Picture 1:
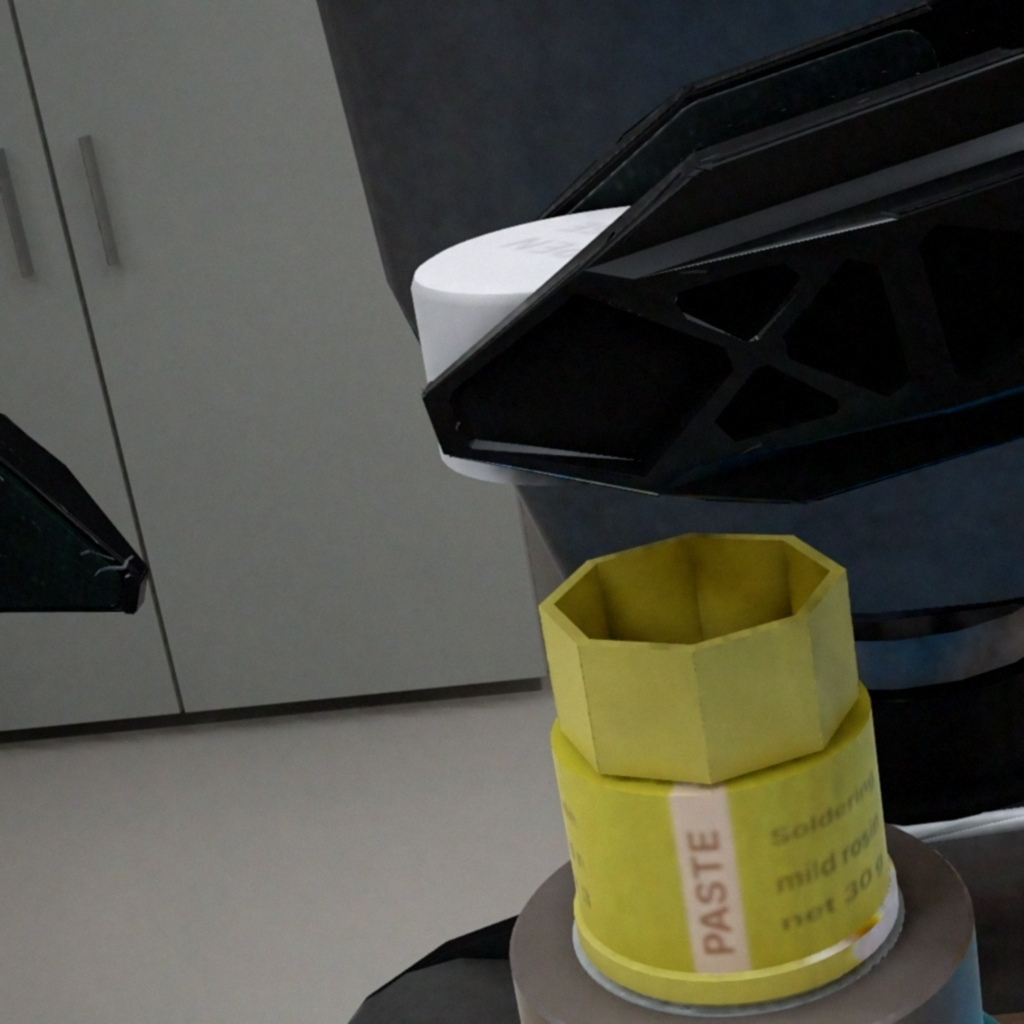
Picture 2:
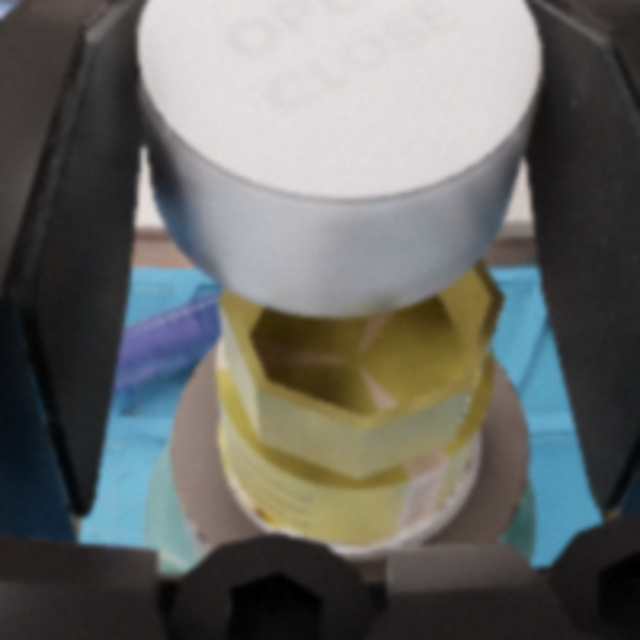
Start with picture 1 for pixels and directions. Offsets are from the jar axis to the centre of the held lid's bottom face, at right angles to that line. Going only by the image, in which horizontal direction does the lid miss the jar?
Leftward
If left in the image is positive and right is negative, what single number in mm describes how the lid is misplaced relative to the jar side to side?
+4.4 mm
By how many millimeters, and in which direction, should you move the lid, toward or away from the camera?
3.5 mm away from the camera
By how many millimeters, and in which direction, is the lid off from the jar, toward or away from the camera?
3.5 mm toward the camera
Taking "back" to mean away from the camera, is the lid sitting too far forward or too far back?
too far forward
